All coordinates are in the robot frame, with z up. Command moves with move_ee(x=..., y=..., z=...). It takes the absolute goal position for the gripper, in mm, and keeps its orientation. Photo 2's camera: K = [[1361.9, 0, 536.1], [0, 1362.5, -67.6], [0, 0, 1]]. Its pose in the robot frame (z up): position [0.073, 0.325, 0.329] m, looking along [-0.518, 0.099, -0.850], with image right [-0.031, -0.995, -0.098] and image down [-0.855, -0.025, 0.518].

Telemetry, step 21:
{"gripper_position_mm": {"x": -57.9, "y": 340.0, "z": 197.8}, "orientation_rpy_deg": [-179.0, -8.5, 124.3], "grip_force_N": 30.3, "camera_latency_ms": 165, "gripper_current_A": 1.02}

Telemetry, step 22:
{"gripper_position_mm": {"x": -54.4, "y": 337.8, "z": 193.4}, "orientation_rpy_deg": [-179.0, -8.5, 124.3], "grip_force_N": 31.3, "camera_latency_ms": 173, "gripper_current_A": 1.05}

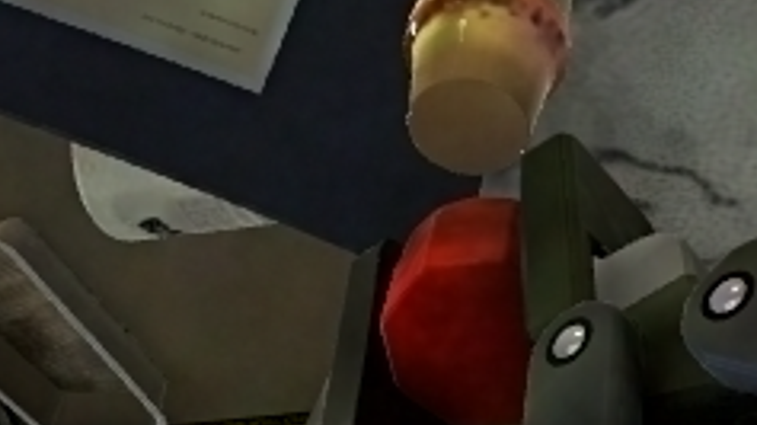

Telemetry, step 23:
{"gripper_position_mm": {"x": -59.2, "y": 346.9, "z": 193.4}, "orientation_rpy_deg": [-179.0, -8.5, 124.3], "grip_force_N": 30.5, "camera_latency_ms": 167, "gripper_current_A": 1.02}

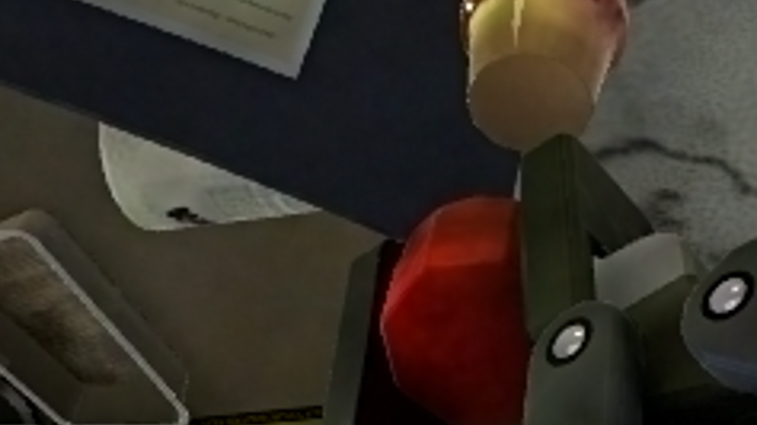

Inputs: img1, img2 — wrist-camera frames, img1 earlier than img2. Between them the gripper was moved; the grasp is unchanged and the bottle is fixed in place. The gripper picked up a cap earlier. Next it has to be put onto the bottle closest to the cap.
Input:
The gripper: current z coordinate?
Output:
193.4
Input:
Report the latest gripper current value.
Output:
1.02 A
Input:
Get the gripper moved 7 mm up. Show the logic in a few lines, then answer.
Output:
Now at {"x": -59.2, "y": 346.9, "z": 193.4}
Move by {"x": 0.0, "y": 0.0, "z": 7.0}
x: -59.2 + 0.0 = -59.2
y: 346.9 + 0.0 = 346.9
z: 193.4 + 7.0 = 200.4
Answer: move_ee(x=-59.2, y=346.9, z=200.4)
